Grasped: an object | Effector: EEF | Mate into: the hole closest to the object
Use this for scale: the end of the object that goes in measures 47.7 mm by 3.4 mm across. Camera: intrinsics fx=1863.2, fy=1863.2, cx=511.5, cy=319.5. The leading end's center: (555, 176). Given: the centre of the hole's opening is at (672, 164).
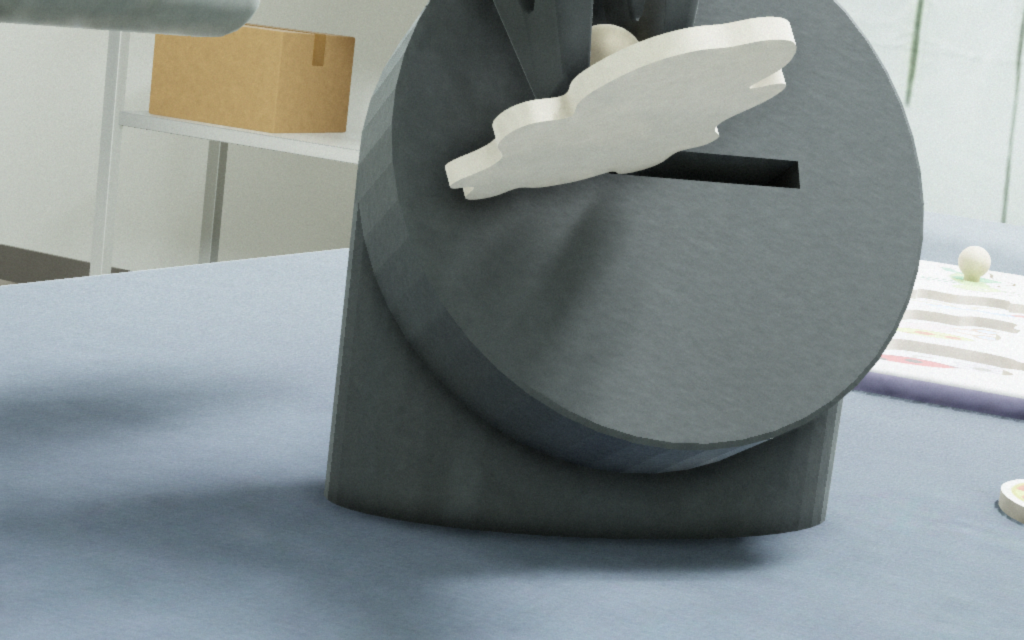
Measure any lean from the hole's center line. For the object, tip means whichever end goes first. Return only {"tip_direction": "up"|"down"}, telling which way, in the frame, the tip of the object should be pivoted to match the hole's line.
{"tip_direction": "down"}
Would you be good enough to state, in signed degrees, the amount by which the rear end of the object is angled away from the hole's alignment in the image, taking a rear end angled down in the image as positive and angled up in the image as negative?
+2°
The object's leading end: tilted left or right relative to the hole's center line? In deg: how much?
0 deg
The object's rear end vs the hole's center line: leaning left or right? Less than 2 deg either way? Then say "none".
none
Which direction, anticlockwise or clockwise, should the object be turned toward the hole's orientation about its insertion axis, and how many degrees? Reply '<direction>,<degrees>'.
clockwise,14
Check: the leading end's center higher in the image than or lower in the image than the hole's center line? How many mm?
Lower, 5.9 mm
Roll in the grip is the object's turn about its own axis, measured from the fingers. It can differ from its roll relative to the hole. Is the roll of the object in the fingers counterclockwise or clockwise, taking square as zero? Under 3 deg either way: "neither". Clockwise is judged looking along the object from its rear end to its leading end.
Counterclockwise
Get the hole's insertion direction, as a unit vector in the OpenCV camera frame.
[-0.33, 0.25, 0.91]
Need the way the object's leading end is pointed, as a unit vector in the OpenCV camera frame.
[-0.33, 0.22, 0.92]
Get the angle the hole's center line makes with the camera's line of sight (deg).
31 deg
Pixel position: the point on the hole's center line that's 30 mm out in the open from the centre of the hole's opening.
(748, 102)
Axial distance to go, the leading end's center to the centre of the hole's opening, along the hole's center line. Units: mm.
2.8 mm
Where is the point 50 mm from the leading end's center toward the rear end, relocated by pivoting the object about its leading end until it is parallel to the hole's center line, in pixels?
(677, 63)
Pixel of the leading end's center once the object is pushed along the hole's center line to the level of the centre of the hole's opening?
(549, 181)
